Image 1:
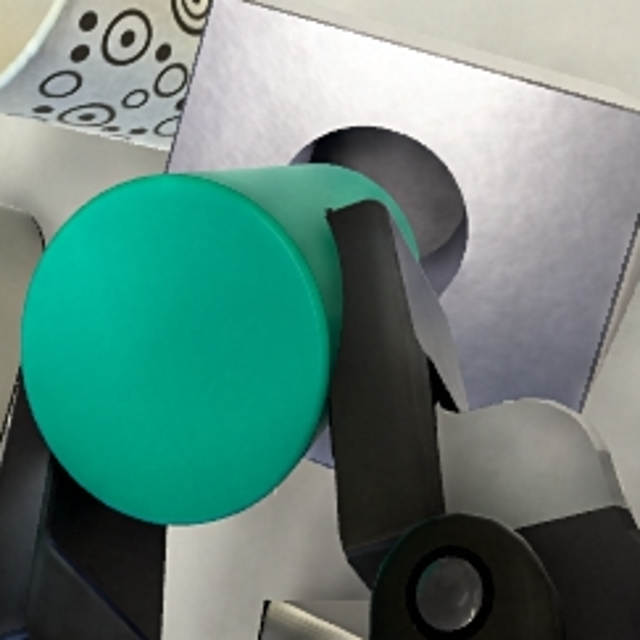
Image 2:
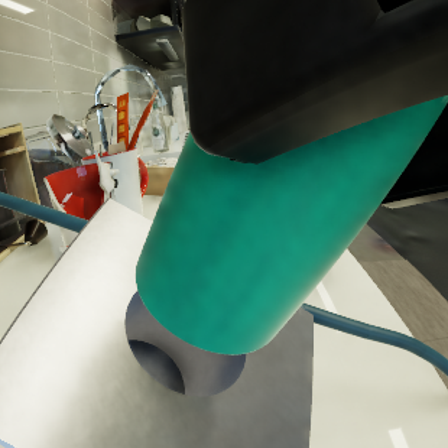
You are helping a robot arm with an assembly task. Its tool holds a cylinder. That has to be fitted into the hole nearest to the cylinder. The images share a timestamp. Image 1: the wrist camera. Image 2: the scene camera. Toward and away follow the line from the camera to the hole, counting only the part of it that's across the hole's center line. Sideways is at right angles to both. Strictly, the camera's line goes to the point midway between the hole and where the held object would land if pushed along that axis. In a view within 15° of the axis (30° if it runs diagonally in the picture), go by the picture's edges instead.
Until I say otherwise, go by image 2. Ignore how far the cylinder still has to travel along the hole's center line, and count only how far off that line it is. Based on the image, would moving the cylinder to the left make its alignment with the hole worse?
Yes

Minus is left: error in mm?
-2.7 mm

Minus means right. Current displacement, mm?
2.7 mm

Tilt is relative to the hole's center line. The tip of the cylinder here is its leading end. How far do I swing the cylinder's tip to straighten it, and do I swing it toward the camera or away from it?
3.9°, away from the camera

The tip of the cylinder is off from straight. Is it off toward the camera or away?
toward

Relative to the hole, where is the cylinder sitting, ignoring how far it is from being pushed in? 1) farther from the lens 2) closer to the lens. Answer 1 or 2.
2

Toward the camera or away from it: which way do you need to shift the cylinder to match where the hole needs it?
Away

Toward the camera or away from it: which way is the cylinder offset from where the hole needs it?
Toward

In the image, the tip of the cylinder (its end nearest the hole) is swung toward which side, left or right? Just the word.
right

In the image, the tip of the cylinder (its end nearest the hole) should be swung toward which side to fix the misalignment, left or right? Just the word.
left

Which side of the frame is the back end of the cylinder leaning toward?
Left
